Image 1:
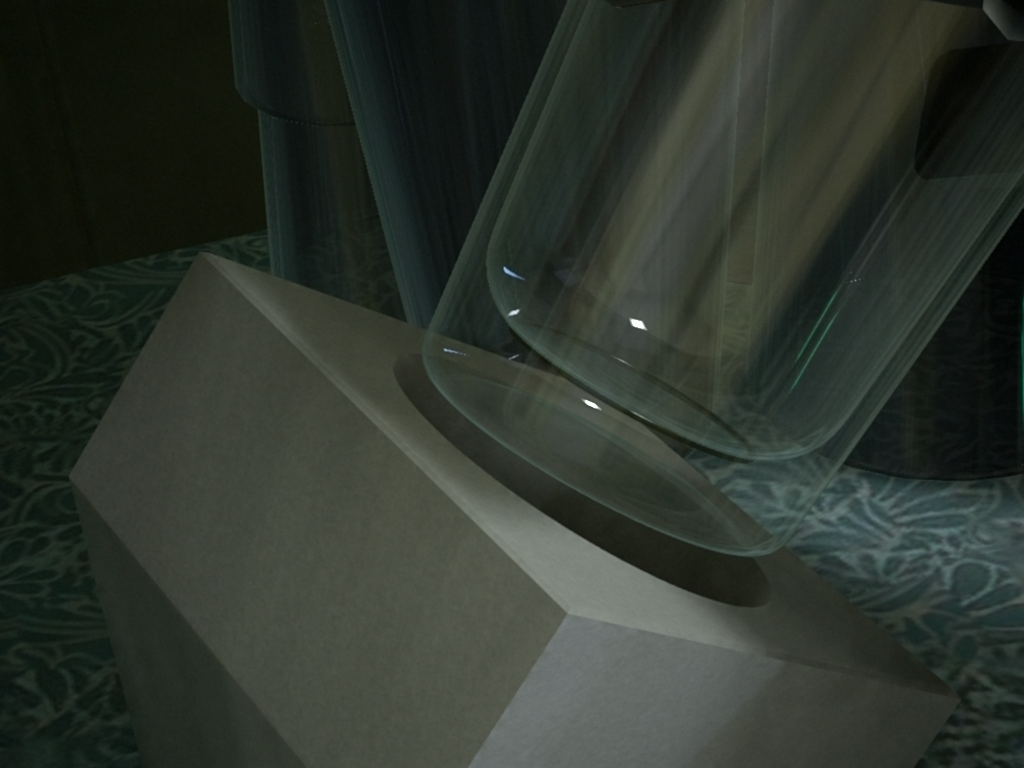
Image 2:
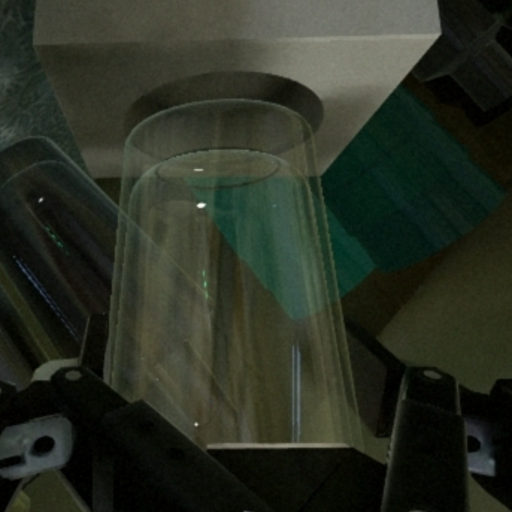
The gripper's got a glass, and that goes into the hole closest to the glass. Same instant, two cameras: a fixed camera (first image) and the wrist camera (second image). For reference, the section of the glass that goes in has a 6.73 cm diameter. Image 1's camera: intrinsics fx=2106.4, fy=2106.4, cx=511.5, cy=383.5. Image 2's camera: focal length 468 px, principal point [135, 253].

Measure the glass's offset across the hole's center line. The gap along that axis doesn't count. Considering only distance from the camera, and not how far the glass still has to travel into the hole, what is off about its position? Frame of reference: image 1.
It is too far from the camera
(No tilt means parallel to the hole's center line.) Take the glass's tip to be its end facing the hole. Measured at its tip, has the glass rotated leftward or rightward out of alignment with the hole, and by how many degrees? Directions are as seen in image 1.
Rightward, 4°
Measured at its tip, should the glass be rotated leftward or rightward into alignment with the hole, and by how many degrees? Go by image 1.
Leftward, 4°
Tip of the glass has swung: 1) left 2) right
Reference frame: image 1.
2
